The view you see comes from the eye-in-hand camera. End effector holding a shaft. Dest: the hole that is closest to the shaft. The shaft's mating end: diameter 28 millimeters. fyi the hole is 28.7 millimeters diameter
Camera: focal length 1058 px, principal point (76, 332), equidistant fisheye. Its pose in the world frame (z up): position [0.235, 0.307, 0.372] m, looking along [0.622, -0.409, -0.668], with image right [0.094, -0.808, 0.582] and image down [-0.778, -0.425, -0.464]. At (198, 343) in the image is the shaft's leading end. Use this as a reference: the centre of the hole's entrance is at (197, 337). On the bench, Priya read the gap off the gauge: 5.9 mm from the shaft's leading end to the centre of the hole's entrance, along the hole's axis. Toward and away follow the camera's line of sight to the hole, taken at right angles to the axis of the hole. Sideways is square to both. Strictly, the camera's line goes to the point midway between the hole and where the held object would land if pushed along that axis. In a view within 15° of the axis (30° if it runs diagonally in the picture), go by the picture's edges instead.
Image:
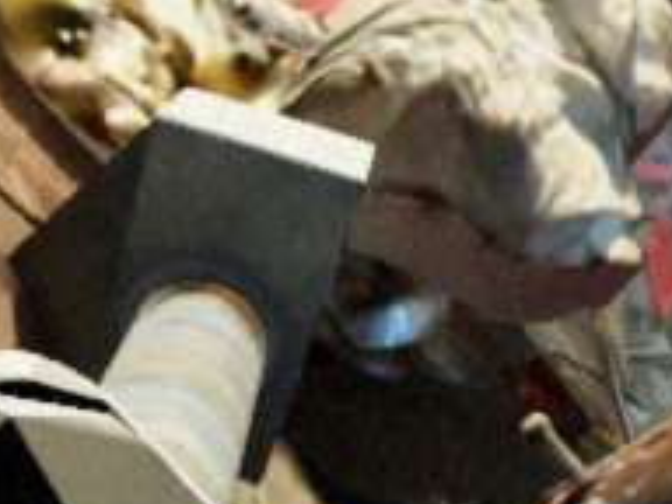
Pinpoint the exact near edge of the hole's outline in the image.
(226, 283)
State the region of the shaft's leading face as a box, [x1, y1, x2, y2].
[132, 279, 266, 406]
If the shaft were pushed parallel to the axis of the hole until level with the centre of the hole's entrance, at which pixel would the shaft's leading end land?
(205, 332)
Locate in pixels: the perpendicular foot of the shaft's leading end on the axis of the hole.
(191, 349)
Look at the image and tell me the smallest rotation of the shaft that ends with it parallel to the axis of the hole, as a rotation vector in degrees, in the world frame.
[-3, -6, 0]
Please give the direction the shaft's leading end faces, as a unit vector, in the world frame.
[0.85, -0.42, -0.32]
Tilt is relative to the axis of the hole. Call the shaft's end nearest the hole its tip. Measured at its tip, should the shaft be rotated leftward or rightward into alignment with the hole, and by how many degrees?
Rightward, 2.9°
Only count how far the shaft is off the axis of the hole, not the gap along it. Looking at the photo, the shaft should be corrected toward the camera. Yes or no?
No
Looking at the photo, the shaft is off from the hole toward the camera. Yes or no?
Yes
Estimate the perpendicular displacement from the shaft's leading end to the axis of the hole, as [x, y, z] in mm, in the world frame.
[-0.3, 0.3, -2.1]
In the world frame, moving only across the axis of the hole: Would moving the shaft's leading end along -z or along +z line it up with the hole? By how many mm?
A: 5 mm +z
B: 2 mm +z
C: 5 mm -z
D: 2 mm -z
D
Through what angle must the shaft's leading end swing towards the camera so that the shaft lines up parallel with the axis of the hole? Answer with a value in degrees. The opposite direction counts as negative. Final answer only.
6.2
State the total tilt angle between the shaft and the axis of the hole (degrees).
6.9°
